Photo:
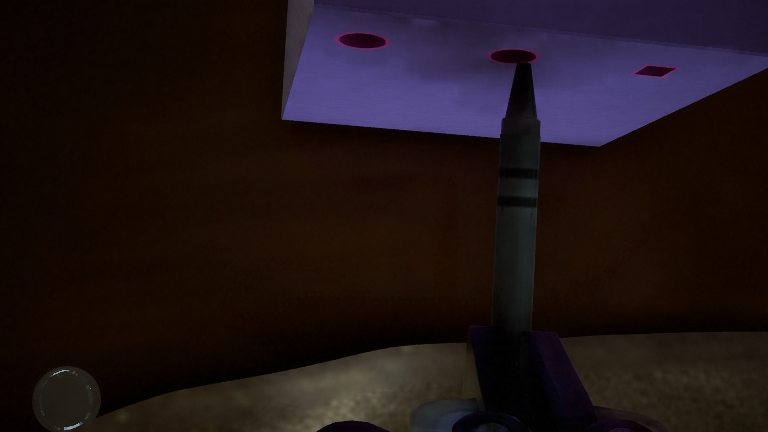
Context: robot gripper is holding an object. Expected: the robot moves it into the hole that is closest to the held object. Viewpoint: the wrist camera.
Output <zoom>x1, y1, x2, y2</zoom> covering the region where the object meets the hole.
<zoom>420, 0, 620, 200</zoom>
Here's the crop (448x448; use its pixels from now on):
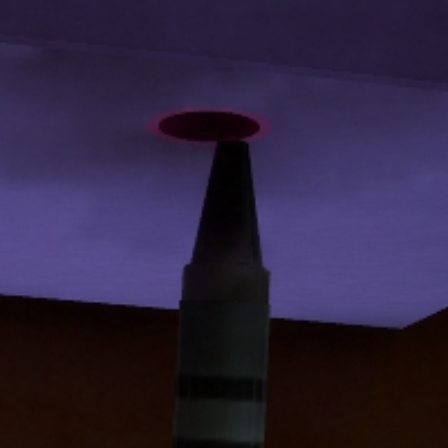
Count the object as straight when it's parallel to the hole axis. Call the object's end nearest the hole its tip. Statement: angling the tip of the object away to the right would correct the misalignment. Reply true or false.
false
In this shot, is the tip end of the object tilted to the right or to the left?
It's tilted to the right.
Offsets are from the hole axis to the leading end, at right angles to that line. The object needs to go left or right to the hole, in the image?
Left
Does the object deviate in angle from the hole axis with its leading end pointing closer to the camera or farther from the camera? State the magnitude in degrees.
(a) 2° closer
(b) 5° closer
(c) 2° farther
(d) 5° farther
b
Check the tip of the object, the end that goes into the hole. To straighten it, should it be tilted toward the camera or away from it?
Away from it
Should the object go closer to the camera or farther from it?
Closer
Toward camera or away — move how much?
1.0 mm toward the camera.
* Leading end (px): (233, 136)
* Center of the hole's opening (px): (209, 127)
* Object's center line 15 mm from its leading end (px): (224, 303)
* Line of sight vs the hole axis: 72°
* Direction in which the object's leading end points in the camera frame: [0.06, -1.00, 0.04]
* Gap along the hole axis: 0.6 mm
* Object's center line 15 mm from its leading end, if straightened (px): (229, 300)
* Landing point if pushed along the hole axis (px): (233, 130)
